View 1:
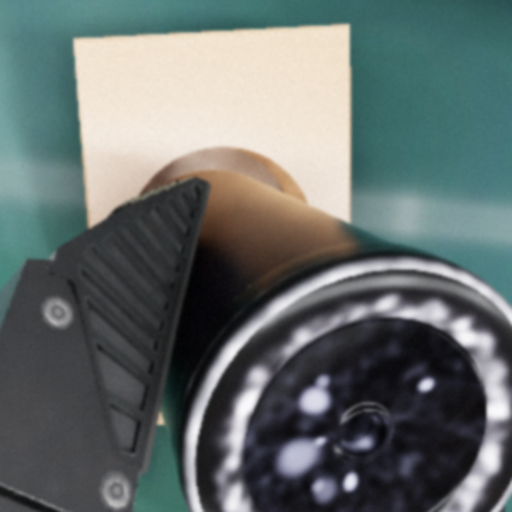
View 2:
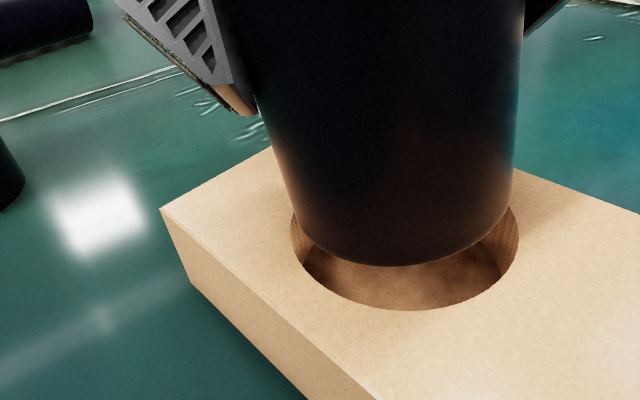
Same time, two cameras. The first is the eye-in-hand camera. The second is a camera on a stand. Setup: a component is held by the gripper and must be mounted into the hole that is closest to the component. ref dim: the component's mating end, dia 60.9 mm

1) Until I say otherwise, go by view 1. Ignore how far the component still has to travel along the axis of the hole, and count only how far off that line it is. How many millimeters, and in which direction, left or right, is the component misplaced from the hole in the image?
5.3 mm, left
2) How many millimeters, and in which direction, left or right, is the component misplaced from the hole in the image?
5.3 mm, left
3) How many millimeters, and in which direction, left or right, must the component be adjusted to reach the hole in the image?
5.3 mm, right
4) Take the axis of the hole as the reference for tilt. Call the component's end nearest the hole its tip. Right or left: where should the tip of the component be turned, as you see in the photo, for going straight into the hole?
right
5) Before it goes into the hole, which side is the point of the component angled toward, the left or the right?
It's angled toward the left.
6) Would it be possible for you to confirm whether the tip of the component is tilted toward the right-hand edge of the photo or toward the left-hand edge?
It is tilted toward the left-hand edge.
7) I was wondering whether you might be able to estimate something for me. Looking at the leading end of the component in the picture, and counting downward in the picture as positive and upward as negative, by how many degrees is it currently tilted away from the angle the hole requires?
-5°
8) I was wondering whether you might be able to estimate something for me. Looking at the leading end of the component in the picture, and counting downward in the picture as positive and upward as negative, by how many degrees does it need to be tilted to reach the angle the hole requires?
+5°
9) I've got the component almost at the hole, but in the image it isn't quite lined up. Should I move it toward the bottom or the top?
top
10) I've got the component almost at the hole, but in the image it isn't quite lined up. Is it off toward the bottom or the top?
bottom
